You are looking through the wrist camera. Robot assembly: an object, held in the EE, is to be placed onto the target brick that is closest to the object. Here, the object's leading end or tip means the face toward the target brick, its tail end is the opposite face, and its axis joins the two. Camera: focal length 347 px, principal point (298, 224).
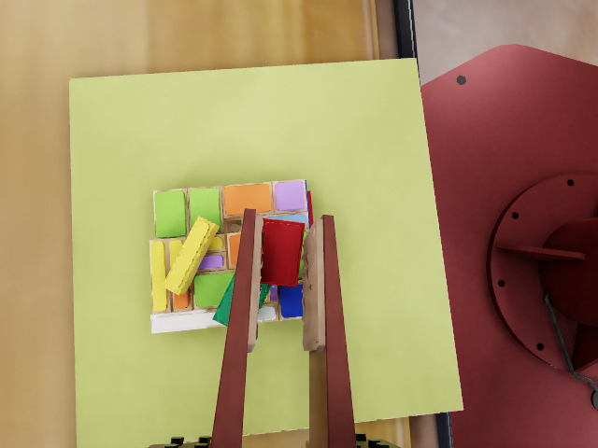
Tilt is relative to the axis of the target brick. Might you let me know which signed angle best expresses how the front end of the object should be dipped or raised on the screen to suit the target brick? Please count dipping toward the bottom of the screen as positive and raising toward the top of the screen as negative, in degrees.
+10°
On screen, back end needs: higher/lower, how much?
Higher, 10°
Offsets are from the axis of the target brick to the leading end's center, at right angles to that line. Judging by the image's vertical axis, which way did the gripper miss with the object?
Up
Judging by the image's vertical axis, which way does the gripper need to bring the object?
Down
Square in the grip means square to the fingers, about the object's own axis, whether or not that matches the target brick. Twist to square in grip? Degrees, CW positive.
-2°
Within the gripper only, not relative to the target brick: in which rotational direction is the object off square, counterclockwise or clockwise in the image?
Clockwise
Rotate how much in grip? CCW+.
+2°
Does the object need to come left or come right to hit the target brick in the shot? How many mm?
Left, 12.3 mm
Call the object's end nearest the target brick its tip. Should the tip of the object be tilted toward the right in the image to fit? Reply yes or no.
yes
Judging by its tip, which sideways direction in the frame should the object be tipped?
Right
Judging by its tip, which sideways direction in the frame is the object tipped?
Left
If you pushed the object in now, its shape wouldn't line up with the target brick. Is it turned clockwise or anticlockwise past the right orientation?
It's turned anticlockwise past it.
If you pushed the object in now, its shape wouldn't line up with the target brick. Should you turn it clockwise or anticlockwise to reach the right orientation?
Turn it clockwise.
